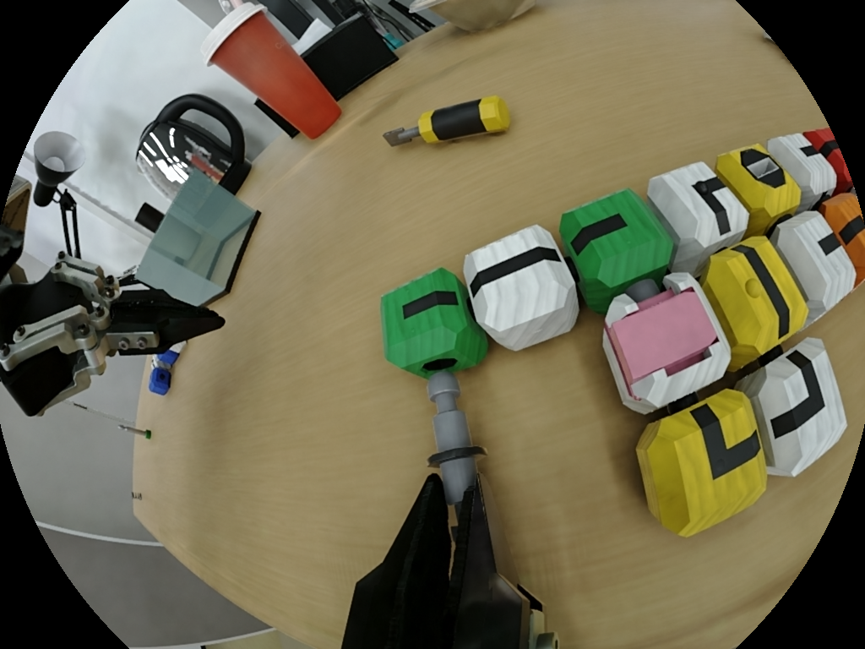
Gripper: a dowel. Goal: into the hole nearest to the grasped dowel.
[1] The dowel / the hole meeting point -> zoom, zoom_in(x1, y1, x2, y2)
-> zoom_in(350, 320, 520, 490)
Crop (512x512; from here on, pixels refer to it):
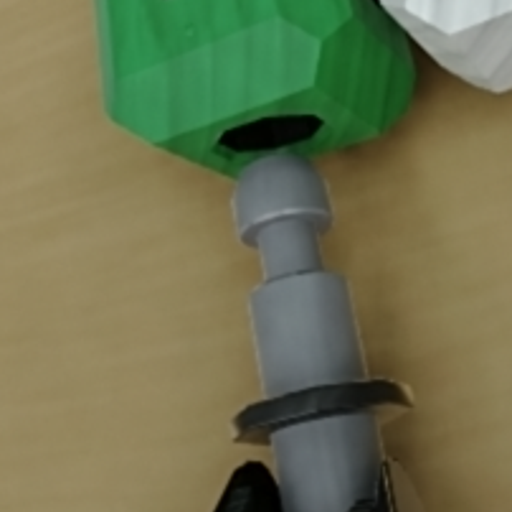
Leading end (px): [275, 168]
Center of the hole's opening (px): [270, 137]
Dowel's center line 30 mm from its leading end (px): [328, 455]
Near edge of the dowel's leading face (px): [271, 150]
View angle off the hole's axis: 71°
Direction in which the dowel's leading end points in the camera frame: [-0.15, -0.81, 0.57]
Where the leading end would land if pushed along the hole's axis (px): [269, 138]

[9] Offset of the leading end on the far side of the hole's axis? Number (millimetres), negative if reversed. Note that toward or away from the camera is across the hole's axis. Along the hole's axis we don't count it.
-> 0.2

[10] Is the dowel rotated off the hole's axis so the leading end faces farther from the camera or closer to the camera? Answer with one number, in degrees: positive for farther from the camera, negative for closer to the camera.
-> 8

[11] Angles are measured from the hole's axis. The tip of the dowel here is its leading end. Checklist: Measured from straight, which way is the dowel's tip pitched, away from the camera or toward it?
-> The tip is pitched 8° away from the camera.
